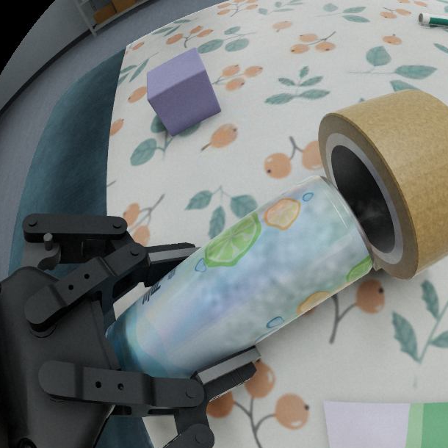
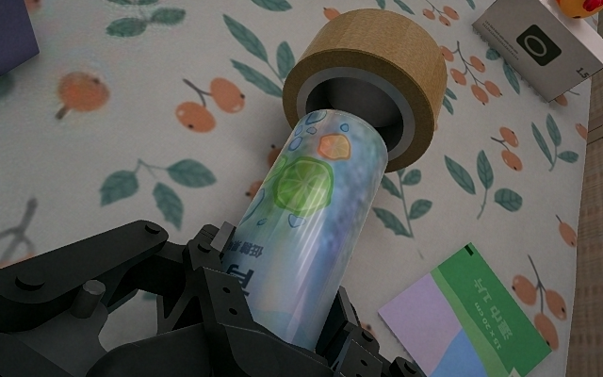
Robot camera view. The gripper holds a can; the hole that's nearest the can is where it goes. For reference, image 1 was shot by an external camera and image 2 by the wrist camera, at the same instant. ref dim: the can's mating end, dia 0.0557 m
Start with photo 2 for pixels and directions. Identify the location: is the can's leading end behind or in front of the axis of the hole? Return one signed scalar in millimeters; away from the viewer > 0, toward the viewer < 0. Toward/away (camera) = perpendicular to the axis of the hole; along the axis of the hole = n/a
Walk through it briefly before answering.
Photo 2: leading end at (343, 140), hole at (352, 121)
Photo 1: leading end at (348, 219), hole at (360, 200)
Let g be the gap along the axis, d the offset away from photo 2's camera, and s the offset to the right in photo 2
s ≈ 0.2 mm
In photo 2 it looks 11.8 mm out along the axis: 0.7 g + 0.72 d = 11.8
In photo 1 it looks 9.4 mm out along the axis: 0.95 g + 0.25 d - 0.18 s = 9.4
Solving: g = 7.6 mm, d = 9.0 mm
Answer: +9.0
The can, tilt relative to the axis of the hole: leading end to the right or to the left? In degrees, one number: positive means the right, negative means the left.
0
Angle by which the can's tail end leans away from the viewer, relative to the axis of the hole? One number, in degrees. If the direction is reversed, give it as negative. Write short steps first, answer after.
If it were straight, the can would be seen about 48° from end-on
It's seen about 54° from end-on
Its tail end leans 54 - 48 = 6° away from the viewer, so its leading end points toward the viewer
Answer: +6
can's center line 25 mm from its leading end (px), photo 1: (304, 245)
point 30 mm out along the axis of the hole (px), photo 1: (303, 229)
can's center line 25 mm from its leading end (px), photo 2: (327, 174)
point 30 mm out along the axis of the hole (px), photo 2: (334, 158)
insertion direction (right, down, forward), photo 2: [0.39, -0.75, 0.54]
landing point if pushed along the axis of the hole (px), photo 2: (347, 131)
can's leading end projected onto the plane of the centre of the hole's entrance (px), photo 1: (361, 212)
